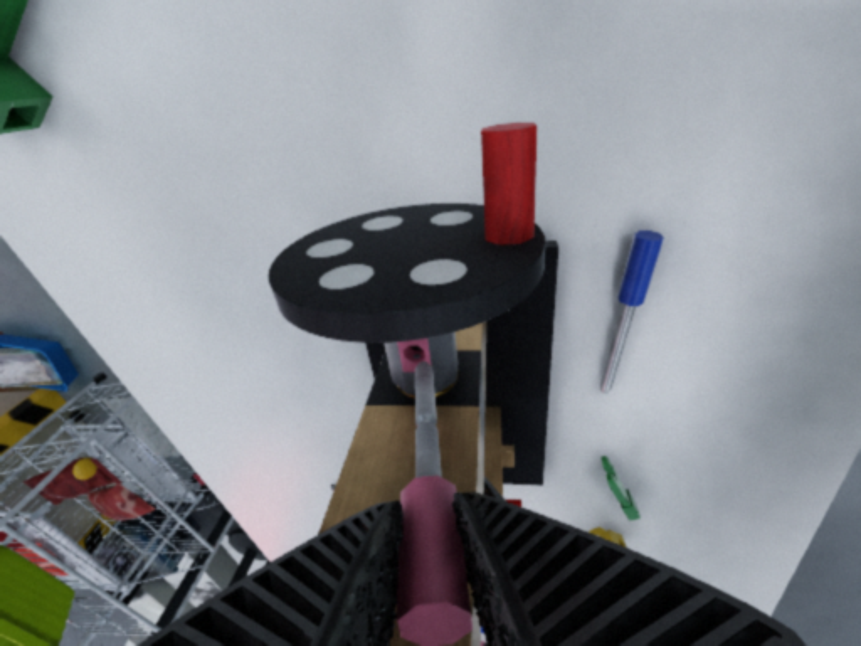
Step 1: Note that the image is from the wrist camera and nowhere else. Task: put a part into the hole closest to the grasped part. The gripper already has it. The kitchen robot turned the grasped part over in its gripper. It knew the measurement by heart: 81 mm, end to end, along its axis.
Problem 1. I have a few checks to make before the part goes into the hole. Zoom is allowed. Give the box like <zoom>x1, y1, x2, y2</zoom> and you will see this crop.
<zoom>370, 320, 540, 490</zoom>
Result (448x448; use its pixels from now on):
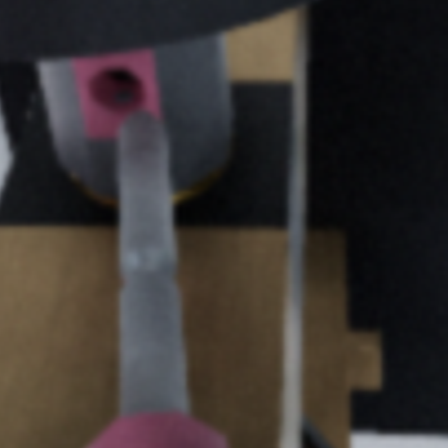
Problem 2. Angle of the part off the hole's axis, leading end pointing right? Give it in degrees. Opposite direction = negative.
-8
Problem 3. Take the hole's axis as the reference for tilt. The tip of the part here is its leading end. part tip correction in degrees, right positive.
8
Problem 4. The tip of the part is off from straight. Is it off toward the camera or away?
away
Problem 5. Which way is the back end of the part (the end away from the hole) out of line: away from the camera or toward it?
Toward it
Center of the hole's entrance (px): (117, 92)
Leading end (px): (141, 119)
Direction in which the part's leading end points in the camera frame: [-0.04, -0.43, 0.90]
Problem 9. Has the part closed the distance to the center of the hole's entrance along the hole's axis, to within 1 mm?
No
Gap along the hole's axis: 4.7 mm
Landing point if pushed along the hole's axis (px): (146, 96)
